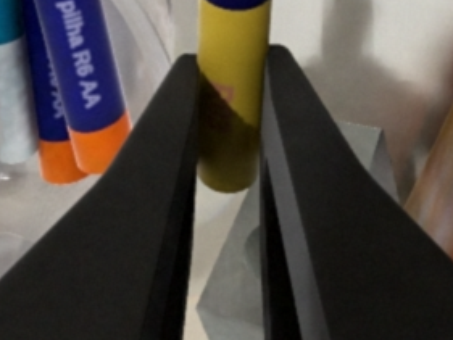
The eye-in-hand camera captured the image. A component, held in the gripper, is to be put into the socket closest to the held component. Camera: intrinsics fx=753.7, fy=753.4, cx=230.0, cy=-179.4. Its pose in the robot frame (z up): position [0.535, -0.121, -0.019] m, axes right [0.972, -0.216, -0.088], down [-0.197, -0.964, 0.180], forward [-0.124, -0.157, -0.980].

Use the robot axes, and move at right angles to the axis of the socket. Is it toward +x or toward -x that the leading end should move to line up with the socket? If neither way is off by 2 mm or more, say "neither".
+x

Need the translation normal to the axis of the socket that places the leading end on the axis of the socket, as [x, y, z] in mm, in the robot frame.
[3.1, 0.0, -0.1]

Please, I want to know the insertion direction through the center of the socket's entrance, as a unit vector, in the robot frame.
[0.00, -0.96, -0.28]

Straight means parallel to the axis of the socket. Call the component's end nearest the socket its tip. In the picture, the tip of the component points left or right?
left

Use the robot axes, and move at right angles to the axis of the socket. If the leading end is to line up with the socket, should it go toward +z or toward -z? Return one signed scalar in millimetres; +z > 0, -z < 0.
-0.1
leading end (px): (227, 168)
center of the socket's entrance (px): (275, 249)
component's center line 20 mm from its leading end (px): (232, 67)
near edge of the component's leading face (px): (236, 196)
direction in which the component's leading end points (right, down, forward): [-0.03, 0.90, 0.43]
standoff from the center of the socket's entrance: 19.9 mm
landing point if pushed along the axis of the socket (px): (256, 252)
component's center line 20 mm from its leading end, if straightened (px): (194, 70)
